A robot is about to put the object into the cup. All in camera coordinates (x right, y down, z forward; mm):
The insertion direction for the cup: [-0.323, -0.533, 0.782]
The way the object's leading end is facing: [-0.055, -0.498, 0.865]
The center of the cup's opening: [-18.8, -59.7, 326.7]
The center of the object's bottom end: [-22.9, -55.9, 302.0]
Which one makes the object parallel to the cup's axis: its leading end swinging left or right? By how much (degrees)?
left, 16°
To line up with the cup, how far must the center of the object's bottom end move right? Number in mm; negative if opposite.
11
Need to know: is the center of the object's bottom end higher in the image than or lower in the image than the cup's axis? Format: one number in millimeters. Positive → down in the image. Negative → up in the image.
-11
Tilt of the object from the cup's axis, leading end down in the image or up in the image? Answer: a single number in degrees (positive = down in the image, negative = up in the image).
4
